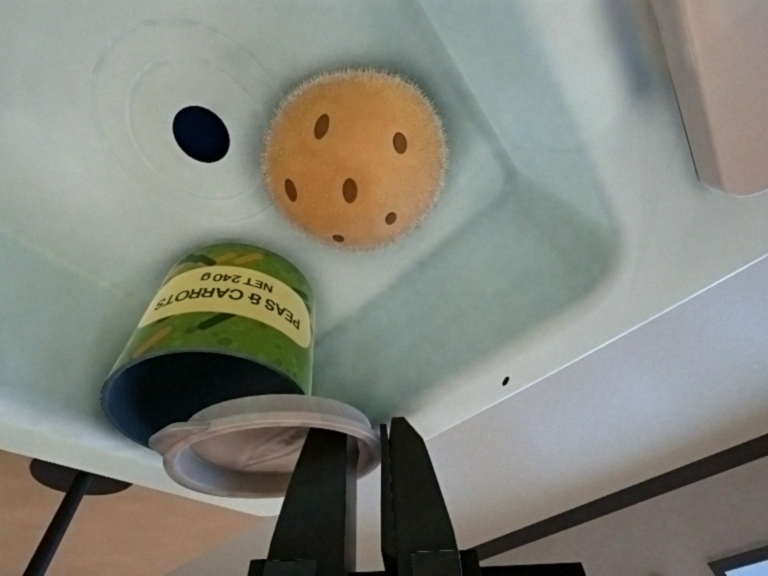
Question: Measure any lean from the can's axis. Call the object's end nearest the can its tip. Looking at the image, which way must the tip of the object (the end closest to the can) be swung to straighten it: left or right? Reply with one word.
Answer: right

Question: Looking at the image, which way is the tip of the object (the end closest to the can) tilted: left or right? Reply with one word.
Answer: left

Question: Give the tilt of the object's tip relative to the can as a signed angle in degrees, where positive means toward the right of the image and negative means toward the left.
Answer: -3°

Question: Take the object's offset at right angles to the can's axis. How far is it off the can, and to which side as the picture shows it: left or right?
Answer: 23.0 mm to the right

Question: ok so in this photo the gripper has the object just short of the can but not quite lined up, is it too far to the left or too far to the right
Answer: too far to the right

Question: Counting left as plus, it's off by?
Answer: -23.0 mm

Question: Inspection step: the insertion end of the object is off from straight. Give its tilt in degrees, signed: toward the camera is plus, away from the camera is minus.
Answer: 7°

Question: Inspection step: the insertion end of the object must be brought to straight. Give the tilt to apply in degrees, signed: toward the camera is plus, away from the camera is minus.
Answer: -7°

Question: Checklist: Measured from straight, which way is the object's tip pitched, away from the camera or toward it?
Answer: The tip is pitched 7° toward the camera.
